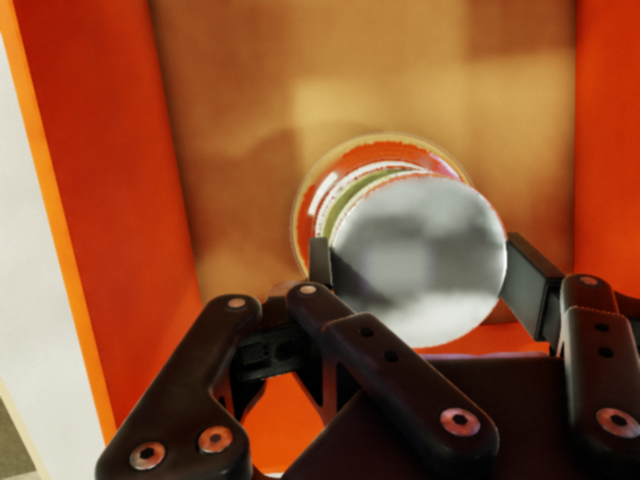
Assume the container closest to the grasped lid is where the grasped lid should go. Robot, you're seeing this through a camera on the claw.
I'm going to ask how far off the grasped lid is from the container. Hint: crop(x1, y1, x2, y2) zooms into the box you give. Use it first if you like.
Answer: crop(310, 80, 630, 400)
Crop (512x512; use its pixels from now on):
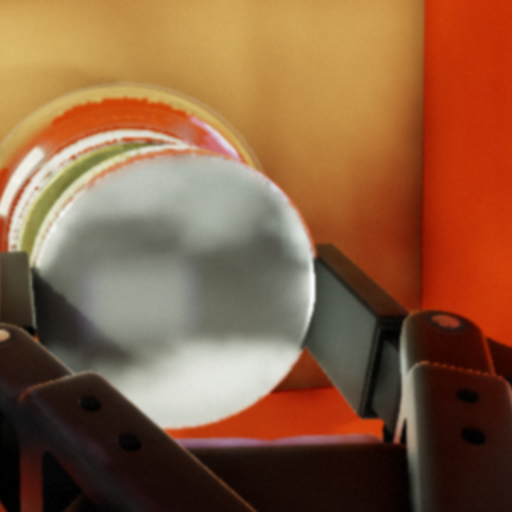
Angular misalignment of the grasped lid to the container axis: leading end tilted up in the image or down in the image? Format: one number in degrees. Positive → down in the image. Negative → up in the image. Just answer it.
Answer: +2
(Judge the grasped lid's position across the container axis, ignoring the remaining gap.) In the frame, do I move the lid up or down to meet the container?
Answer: up
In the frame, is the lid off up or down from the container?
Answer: down
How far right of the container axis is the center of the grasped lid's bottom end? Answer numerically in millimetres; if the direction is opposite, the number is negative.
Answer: +7
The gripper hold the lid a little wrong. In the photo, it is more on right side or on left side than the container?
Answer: Right side
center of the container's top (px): [134, 262]
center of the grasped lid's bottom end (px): [163, 281]
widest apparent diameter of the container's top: 250 px
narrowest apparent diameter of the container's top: 237 px
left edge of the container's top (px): [9, 261]
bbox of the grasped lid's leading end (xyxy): [28, 145, 299, 409]
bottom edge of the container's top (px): [129, 379]
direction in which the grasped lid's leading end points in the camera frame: [0.01, -0.19, 0.98]
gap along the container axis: 3 mm
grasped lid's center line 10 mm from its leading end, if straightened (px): [171, 293]
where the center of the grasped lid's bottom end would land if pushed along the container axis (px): [161, 279]
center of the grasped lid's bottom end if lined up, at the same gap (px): [135, 264]
